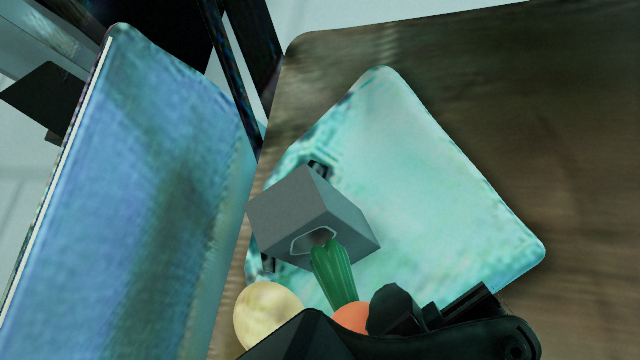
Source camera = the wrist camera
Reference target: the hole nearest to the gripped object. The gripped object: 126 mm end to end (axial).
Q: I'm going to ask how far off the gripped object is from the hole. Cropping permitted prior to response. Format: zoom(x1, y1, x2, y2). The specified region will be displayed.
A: zoom(210, 190, 380, 360)
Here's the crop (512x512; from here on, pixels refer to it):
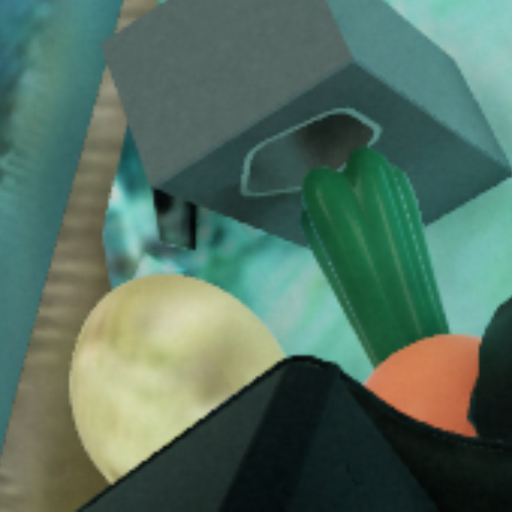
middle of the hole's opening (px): (308, 154)
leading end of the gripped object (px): (343, 176)
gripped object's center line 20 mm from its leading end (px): (392, 288)
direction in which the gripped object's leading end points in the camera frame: [-0.33, -0.67, 0.67]
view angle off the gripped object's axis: 56.6°
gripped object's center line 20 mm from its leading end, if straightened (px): (397, 297)
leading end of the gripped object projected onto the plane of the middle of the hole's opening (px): (329, 144)
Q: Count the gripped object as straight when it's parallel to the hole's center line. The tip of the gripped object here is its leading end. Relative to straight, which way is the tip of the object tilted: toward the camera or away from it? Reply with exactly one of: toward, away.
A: away
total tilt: 10.1°
